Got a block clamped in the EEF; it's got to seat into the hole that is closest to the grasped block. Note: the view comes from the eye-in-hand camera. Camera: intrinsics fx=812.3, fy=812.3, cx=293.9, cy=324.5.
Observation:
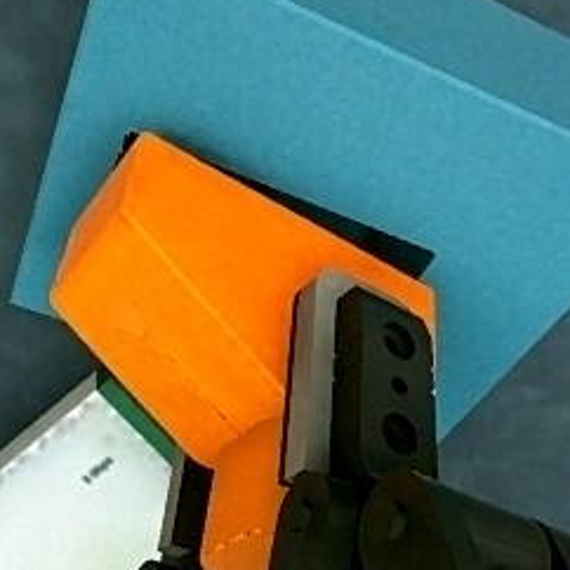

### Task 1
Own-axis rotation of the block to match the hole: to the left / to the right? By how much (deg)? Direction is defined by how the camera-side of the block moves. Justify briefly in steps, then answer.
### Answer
Across its leading end, its midline runs from (105, 181) to (385, 326)
Matched to the hole, that would run from (94, 202) to (403, 311)
So it's rolled about 11° to the right
Answer: Left, 11 degrees

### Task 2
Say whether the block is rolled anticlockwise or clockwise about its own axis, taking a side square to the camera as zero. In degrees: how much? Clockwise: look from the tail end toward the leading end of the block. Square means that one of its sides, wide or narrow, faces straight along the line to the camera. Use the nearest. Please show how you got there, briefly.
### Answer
Across its leading end, its midline runs from (105, 181) to (385, 326)
Square to the camera, that would run from (91, 231) to (419, 287)
So it's rolled about 26° clockwise
Answer: Clockwise, 26 degrees

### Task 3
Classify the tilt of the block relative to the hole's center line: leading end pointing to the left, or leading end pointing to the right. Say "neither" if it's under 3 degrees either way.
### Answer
neither

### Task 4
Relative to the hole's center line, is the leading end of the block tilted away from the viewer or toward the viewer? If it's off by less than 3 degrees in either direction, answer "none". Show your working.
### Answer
If it were straight, the block would be seen about 41° from end-on
It's seen about 50° from end-on
Its tail end leans 50 - 41 = 9° away from the viewer, so its leading end points toward the viewer
Answer: Toward

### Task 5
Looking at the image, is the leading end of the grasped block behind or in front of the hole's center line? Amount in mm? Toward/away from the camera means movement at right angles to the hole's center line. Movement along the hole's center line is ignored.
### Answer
In front, 7.0 mm
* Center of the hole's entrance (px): (258, 253)
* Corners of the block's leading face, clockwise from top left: (143, 127), (436, 290), (340, 356), (71, 227)
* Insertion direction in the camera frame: [0.06, -0.70, 0.71]
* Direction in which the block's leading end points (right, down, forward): [0.10, -0.80, 0.59]
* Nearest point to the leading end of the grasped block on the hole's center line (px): (253, 286)
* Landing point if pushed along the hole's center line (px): (261, 227)
